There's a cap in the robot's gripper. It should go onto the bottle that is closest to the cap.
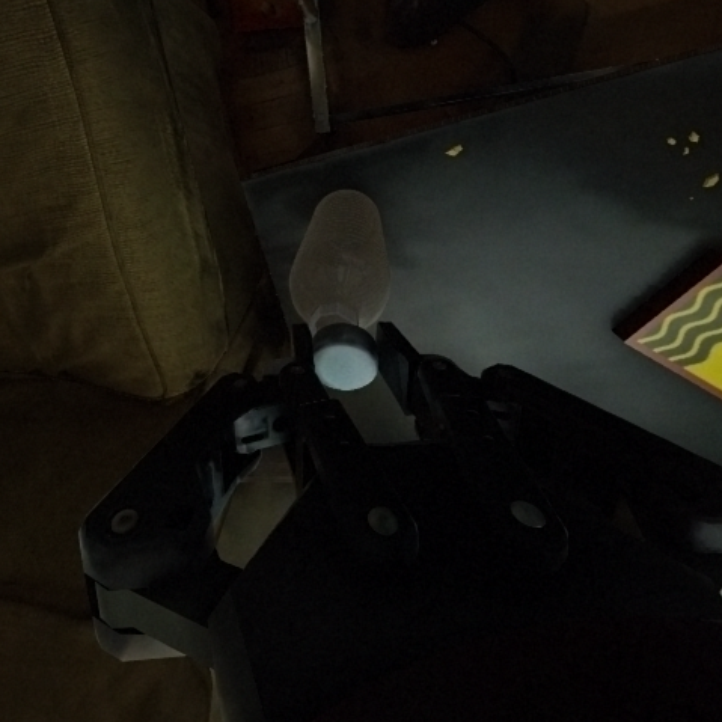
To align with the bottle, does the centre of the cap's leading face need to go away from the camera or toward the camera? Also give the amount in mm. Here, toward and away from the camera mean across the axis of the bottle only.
away, 0.6 mm

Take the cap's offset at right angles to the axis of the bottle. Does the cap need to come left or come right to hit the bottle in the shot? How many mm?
Left, 5.4 mm

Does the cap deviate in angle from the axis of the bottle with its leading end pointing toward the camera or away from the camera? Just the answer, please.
toward

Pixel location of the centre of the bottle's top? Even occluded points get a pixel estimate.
(333, 332)

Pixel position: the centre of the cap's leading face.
(343, 347)

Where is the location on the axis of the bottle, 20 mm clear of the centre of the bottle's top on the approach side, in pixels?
(330, 358)

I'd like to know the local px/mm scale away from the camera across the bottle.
1.7

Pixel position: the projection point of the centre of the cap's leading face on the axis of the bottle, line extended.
(331, 346)

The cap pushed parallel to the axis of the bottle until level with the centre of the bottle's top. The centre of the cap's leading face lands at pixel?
(344, 332)
